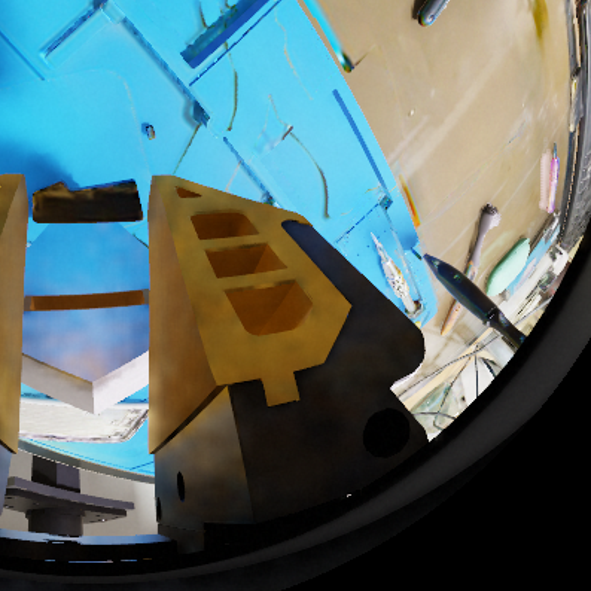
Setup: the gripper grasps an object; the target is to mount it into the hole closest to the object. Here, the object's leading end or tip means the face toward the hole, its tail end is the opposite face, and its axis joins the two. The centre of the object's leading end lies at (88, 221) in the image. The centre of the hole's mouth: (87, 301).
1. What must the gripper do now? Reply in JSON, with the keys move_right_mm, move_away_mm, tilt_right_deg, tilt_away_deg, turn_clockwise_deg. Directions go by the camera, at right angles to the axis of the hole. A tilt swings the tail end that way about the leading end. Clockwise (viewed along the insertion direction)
{"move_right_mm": -1.3, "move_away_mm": -5.0, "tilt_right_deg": -1, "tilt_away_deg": -8, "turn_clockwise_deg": -3}
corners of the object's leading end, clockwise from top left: (35, 219), (141, 217), (142, 221), (33, 223)
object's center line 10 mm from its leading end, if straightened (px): (86, 188)
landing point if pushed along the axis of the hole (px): (91, 288)
